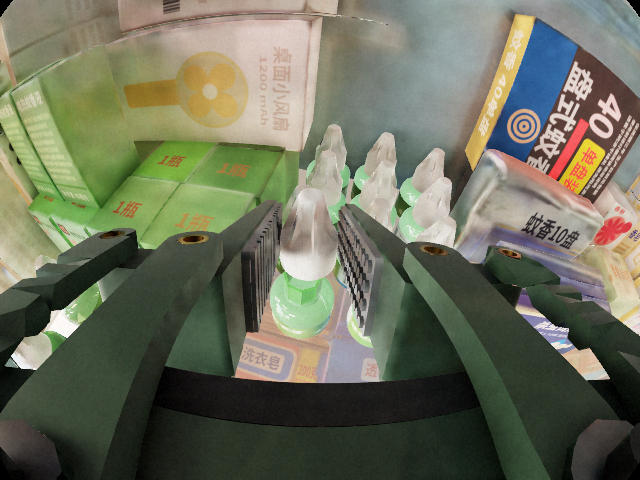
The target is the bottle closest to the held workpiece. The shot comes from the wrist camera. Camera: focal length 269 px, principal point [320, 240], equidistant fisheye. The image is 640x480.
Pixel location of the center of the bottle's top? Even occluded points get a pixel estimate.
[303, 274]
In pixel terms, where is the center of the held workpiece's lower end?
[308, 257]
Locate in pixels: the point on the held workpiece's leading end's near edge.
[306, 281]
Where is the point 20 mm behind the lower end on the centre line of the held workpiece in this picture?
[309, 229]
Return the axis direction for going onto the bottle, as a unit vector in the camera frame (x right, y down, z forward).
[-0.08, 0.61, 0.79]
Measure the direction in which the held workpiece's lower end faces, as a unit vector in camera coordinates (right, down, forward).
[-0.07, 0.66, 0.74]
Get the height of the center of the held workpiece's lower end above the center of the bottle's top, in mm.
16.5 mm
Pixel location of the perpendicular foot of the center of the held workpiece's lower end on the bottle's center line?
[304, 257]
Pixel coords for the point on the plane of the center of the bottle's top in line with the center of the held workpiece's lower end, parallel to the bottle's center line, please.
[306, 274]
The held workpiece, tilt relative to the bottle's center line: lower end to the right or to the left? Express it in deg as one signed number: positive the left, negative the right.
-1
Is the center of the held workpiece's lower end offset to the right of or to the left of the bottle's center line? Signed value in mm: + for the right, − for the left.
2.0
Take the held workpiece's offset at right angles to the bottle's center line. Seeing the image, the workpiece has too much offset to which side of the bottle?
The right
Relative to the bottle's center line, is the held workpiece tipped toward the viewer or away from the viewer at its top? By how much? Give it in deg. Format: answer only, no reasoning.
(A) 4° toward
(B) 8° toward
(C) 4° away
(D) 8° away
C
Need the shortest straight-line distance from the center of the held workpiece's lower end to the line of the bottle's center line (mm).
2.0 mm
